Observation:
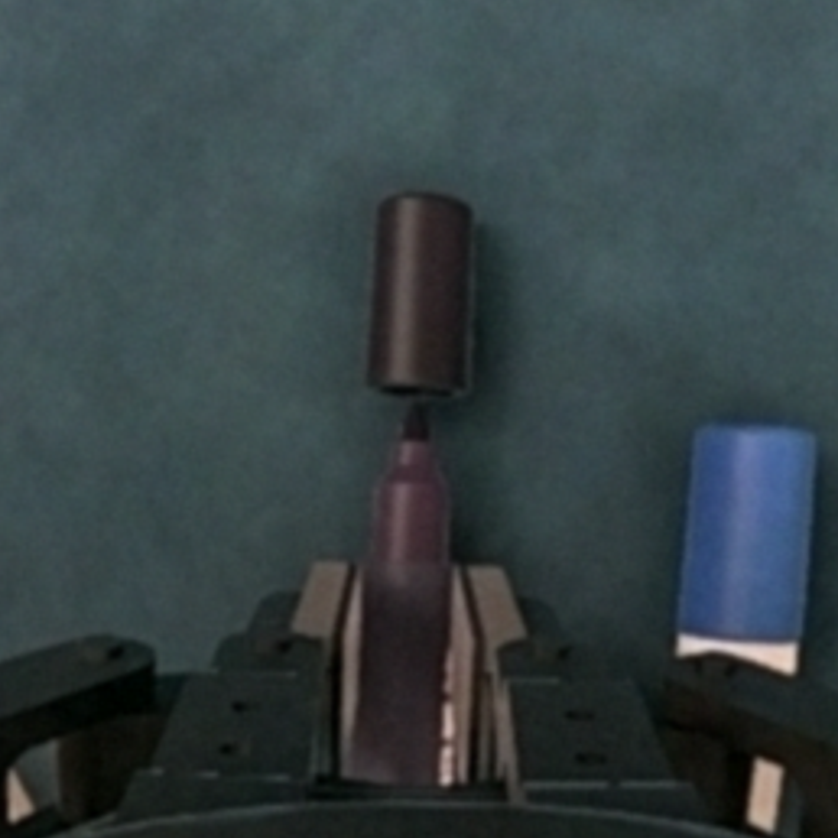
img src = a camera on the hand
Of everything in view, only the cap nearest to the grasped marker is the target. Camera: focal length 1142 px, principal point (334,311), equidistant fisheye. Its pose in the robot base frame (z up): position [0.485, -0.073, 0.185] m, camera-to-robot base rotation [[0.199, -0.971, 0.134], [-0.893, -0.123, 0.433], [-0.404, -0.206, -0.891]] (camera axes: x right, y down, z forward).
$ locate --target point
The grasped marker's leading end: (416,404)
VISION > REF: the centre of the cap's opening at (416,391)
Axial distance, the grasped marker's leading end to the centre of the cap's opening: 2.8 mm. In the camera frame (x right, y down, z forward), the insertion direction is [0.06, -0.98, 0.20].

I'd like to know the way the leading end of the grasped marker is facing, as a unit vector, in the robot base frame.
[0.98, 0.18, -0.07]

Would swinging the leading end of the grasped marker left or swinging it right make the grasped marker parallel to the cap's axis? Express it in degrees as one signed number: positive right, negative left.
0

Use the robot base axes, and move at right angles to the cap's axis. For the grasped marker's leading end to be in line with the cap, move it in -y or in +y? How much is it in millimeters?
+y, 2 mm

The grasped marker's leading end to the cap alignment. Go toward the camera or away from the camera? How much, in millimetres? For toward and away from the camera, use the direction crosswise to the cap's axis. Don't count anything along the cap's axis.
Can't tell exactly from this view: probably between 1 mm away and 18 mm away. I'd look again from closer, or from another side.

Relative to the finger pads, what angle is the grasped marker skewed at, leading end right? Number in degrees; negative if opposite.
+1

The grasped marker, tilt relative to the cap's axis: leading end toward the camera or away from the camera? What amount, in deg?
away, 4°

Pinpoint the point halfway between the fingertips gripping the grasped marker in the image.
(406,643)

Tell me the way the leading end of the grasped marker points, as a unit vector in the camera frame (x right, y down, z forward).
[0.06, -0.96, 0.27]

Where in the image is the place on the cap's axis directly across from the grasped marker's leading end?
(415,408)

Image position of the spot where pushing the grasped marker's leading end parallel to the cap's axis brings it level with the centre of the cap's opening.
(416,387)
